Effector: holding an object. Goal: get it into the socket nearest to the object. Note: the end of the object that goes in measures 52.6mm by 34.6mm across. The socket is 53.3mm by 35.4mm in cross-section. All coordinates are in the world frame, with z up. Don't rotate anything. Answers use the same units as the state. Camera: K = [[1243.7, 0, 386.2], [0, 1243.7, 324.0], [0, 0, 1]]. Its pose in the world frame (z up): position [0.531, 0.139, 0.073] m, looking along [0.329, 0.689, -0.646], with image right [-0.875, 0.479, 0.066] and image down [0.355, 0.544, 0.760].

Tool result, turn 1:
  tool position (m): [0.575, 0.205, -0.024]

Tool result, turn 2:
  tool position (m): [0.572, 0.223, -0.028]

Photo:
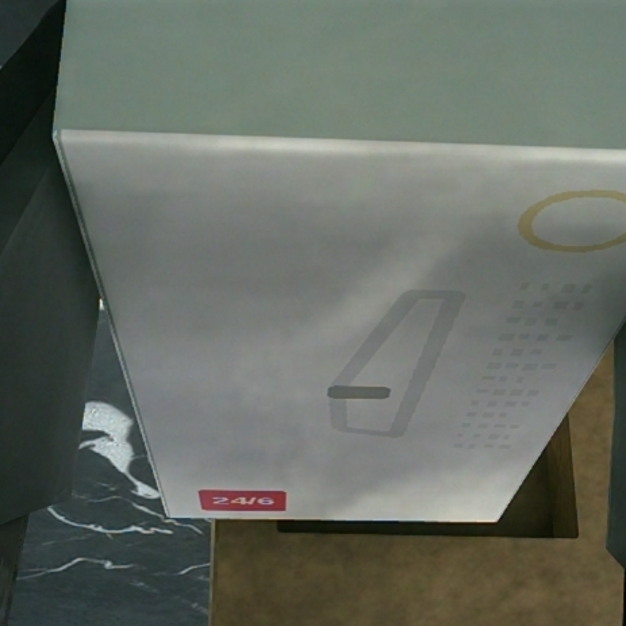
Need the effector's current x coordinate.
0.572
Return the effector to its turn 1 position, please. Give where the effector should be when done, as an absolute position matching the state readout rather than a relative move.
[0.575, 0.205, -0.024]
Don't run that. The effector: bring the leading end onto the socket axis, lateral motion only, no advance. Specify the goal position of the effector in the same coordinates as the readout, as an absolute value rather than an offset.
[0.557, 0.233, -0.031]
